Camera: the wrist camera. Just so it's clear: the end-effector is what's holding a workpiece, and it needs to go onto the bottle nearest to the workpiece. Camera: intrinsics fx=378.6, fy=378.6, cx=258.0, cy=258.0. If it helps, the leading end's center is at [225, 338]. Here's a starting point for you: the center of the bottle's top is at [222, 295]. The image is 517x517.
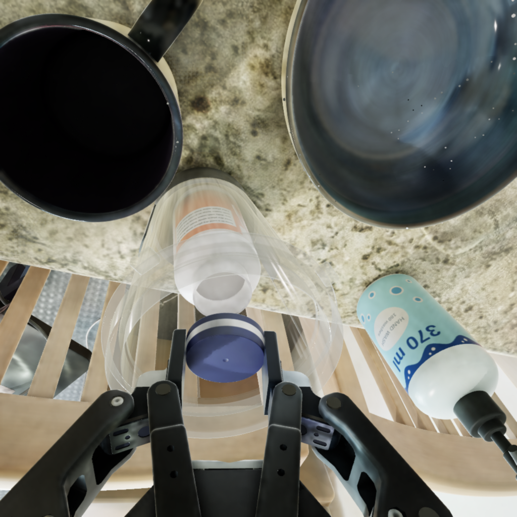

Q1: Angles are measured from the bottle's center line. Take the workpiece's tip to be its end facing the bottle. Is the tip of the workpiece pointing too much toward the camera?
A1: Yes
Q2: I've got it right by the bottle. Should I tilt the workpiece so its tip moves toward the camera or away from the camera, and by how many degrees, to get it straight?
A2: Tip away from the camera, 7°
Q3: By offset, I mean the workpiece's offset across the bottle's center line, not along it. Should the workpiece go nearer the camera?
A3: Yes
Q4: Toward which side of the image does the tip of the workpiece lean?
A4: Right
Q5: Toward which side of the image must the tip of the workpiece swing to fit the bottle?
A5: Left
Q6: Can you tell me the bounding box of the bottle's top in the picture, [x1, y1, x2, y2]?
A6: [192, 270, 252, 318]
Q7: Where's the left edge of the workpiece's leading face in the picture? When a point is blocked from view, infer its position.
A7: [187, 342]
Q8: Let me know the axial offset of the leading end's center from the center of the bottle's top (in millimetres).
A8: 14.9 mm
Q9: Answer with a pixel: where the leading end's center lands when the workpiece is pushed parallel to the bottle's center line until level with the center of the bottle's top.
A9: [222, 320]
